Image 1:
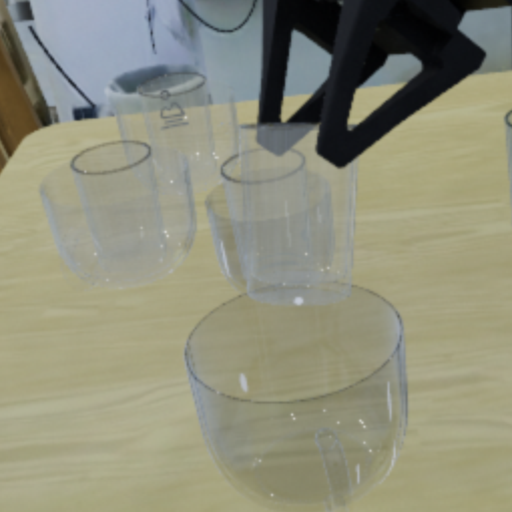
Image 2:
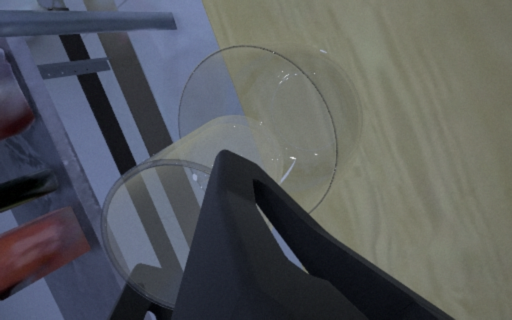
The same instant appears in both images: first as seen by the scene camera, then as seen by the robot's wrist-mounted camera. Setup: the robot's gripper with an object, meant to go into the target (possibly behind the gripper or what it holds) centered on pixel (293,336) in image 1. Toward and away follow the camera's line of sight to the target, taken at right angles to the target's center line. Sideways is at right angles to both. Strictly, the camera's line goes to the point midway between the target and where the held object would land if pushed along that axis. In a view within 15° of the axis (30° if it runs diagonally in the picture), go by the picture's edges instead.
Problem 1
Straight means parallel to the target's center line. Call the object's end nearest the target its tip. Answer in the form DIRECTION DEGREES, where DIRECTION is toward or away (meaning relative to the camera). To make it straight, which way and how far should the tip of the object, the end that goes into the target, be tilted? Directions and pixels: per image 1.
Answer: away 20

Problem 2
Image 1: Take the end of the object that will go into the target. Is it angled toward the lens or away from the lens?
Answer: Toward the lens

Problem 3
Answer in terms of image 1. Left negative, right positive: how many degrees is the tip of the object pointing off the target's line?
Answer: -8°

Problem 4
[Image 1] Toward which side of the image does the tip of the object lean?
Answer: Left

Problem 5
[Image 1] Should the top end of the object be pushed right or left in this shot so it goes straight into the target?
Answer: Left.

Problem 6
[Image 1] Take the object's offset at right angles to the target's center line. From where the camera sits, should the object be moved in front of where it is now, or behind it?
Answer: in front

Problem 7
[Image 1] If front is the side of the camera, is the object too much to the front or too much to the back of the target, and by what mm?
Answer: Too much to the back, 3 mm.

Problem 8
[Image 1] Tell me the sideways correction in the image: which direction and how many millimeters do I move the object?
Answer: Left, 5 mm

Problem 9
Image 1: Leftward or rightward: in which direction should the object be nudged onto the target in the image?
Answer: Leftward

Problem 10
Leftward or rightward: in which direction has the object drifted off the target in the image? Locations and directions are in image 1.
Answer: Rightward
